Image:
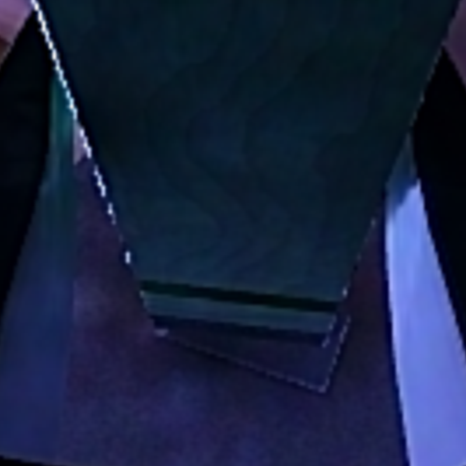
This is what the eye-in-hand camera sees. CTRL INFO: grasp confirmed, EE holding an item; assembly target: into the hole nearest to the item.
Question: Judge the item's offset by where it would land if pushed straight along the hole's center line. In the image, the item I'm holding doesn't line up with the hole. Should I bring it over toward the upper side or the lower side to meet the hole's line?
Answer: lower
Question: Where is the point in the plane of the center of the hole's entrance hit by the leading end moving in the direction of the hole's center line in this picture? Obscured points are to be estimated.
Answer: (242, 302)
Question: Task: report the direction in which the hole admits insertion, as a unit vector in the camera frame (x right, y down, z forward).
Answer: [0.03, 0.24, 0.97]
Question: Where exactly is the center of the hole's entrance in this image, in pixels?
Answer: (252, 325)
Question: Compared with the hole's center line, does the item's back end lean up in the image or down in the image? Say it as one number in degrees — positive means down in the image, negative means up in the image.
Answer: 3
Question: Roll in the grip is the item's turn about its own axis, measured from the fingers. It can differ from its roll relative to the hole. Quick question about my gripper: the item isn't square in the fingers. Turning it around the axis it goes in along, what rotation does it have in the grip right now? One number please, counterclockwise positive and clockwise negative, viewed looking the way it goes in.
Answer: -6°
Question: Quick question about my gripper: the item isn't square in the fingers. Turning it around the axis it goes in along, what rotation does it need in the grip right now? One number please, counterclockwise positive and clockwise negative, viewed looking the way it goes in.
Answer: 6°
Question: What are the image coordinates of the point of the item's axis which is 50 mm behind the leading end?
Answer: (243, 229)
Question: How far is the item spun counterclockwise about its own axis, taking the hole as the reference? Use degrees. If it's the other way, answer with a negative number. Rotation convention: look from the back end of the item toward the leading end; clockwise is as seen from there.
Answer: 13
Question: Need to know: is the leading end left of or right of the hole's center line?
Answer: Left
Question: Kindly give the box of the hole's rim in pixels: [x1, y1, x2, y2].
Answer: [153, 258, 350, 393]
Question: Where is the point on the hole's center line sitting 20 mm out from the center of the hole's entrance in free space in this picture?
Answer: (254, 297)
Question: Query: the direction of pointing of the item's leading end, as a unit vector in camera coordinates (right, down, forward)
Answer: [0.03, 0.19, 0.98]
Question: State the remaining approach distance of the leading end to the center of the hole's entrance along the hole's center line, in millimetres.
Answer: Hard to tell when looking along the axis: roughly 0 to 12 mm. A look from the side would settle it.
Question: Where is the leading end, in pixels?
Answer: (242, 301)
